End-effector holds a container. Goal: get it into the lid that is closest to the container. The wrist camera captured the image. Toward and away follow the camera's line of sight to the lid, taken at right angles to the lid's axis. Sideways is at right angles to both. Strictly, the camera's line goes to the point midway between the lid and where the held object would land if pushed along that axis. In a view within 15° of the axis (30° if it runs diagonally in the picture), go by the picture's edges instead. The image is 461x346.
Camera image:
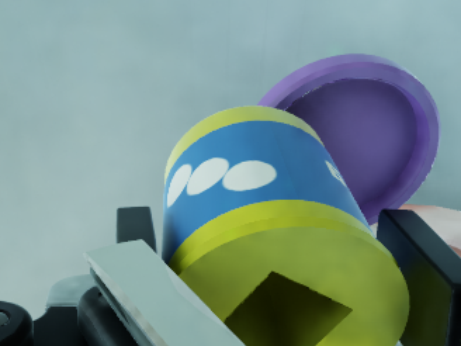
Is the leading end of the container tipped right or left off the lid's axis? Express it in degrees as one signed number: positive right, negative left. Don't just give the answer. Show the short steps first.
Leading end at x=244, y=171
30 mm back along its center line: x=265, y=257
If it were straight, that would be at x=279, y=249
The difference has a component of 16.5 px left
At about 4.89 px/mm, that's 16.5 / 4.89 = 3.4 mm
Its rear end leans asin(3.4 / 30) = 7° that way, so its leading end points right
Answer: 7
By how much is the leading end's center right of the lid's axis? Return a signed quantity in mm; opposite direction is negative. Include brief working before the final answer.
Leading end at x=244, y=171, lid at x=343, y=157
Gap along the axis ≈ 7.7 mm
Pushed straight in, it lands at x=237, y=154
Its miss has a component of 91.4 px left
Scale that way ≈ 4.08 px/mm
Offset = 91.4 / 4.08 = 22.4 mm
Answer: -22.4
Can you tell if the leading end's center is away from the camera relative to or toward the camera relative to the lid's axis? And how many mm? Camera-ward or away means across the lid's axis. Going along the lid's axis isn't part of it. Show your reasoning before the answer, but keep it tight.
Leading end at x=244, y=171, lid at x=343, y=157
Gap along the axis ≈ 7.7 mm
Pushed straight in, it lands at x=237, y=154
Its miss has a component of 52.8 px toward the camera
Scale that way ≈ 3.31 px/mm
Offset = 52.8 / 3.31 = 16.0 mm
Answer: Toward, 16.0 mm
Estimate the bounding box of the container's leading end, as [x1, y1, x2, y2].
[164, 103, 325, 232]
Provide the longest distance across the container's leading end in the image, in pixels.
162 px
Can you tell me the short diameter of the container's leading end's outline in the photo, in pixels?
127 px
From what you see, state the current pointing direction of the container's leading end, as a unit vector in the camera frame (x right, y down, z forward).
[-0.03, -0.54, 0.84]
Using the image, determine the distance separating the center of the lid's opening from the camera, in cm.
20.5 cm
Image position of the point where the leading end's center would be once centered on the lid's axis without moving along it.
x=354, y=173
